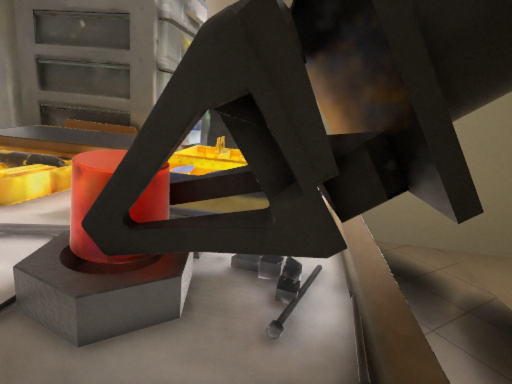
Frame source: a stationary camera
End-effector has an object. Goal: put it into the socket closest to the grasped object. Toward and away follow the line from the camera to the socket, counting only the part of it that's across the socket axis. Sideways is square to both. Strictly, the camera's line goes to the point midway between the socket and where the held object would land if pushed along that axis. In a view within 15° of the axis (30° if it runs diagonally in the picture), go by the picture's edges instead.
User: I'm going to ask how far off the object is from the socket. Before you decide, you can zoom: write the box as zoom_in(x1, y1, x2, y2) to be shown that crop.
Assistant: zoom_in(0, 140, 210, 350)
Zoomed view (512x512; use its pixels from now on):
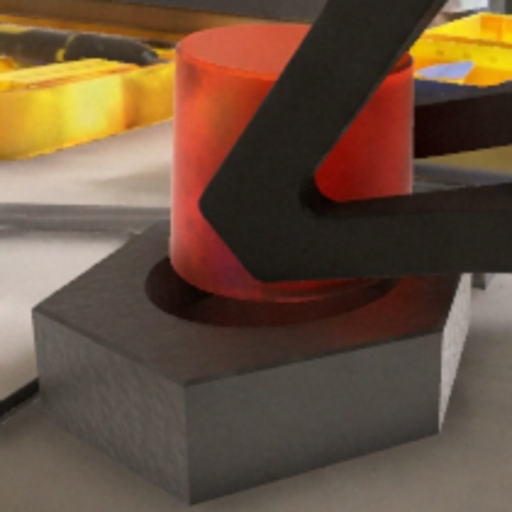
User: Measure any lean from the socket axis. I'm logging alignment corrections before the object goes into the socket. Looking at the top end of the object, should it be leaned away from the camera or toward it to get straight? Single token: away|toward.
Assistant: away
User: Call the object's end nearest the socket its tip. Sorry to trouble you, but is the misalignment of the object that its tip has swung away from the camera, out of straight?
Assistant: Yes
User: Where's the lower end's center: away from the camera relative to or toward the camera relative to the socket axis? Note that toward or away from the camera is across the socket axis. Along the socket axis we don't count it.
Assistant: away
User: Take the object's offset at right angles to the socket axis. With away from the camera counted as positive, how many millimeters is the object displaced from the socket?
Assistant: 5 mm
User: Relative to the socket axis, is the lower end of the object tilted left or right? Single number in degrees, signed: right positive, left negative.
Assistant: -1
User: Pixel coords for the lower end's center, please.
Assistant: [297, 243]
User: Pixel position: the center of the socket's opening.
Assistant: [284, 267]
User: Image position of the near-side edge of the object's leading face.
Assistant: [299, 301]
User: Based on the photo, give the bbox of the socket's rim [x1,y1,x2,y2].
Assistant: [144, 223, 406, 327]
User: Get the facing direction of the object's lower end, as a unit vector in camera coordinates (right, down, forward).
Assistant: [-0.14, 0.94, 0.30]
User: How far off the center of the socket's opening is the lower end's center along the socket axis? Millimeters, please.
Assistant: 2 mm
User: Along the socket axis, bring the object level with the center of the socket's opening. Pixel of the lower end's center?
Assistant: [297, 253]
